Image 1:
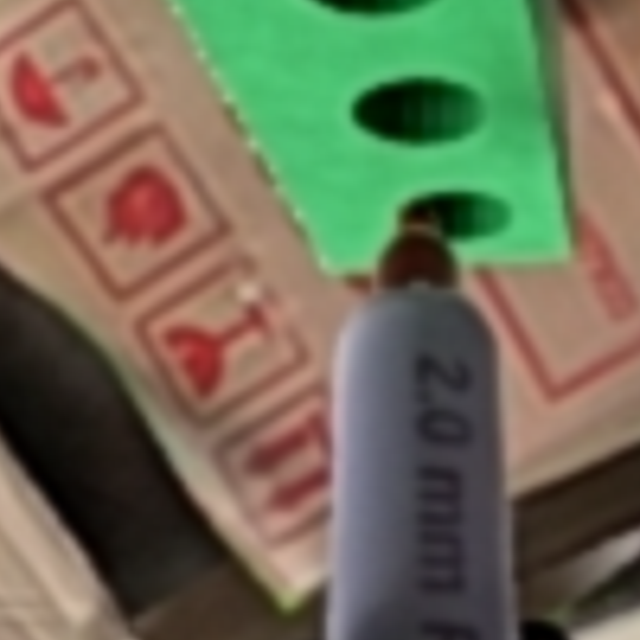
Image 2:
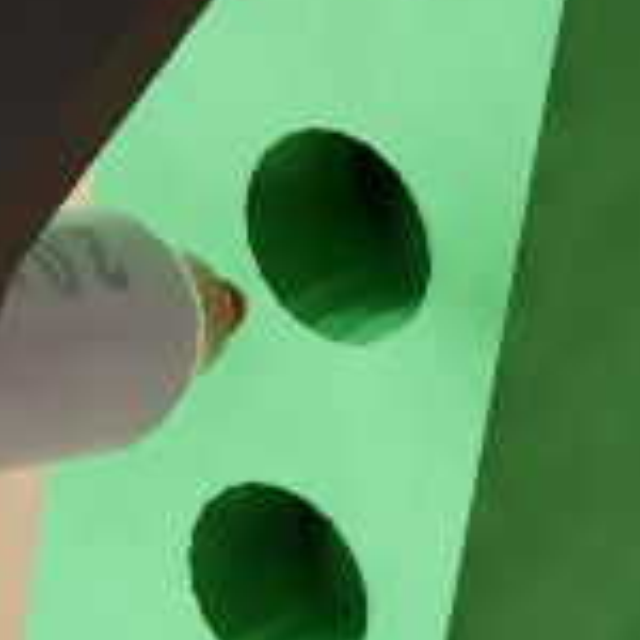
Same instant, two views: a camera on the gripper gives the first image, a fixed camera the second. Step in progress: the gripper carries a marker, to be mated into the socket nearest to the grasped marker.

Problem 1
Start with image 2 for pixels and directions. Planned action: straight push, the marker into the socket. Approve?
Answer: Not yet. Swing the marker's back end 9° toward the bottom of the picture and 15° further from the camera, pivoting on its leading end. Then push it straight in.
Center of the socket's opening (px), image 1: (420, 113)
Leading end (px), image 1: (416, 202)
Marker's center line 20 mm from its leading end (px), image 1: (418, 352)
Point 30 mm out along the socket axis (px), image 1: (420, 374)
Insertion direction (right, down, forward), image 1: [-0.01, -0.92, 0.40]
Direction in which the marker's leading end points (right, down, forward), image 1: [-0.02, -0.76, 0.65]
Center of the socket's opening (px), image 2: (337, 237)
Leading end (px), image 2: (235, 305)
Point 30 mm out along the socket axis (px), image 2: (60, 384)
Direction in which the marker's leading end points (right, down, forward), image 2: [0.45, -0.14, 0.88]
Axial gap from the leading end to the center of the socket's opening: 10.0 mm
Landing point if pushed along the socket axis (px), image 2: (324, 257)
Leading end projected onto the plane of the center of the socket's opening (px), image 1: (417, 121)
